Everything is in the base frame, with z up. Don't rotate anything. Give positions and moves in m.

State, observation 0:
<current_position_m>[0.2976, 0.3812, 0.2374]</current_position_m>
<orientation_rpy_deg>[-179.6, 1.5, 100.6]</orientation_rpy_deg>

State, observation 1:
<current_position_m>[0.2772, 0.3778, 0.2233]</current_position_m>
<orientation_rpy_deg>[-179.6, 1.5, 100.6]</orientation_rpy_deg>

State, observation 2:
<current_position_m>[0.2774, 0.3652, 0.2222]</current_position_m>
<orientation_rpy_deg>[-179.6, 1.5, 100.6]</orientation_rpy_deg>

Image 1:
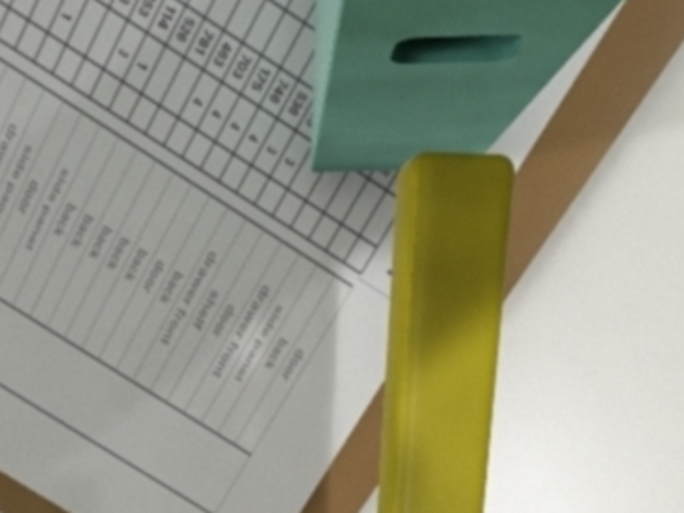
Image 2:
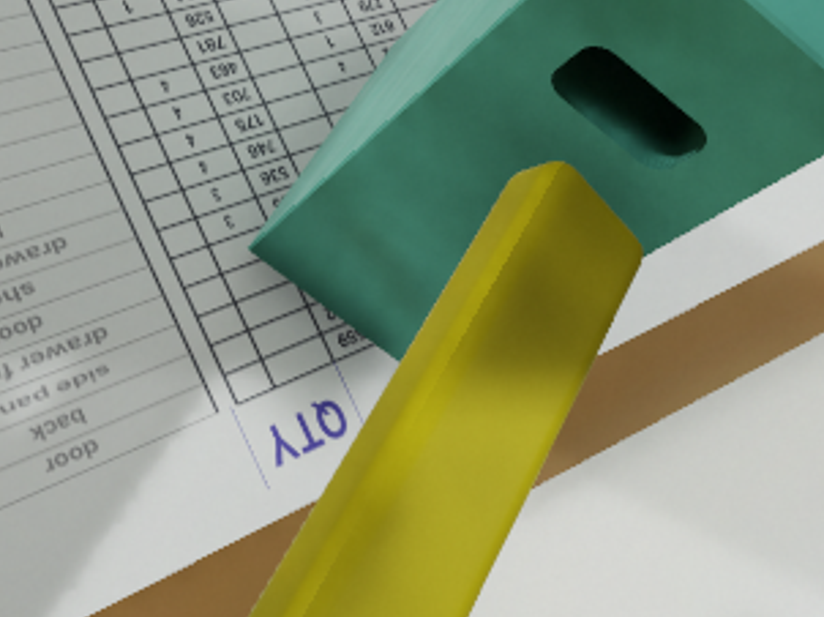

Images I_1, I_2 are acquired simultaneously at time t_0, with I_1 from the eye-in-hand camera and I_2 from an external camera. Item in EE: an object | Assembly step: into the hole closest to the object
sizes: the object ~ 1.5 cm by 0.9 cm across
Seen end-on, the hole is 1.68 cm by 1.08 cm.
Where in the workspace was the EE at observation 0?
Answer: [0.2976, 0.3812, 0.2374]
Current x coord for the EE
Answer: 0.2774 m
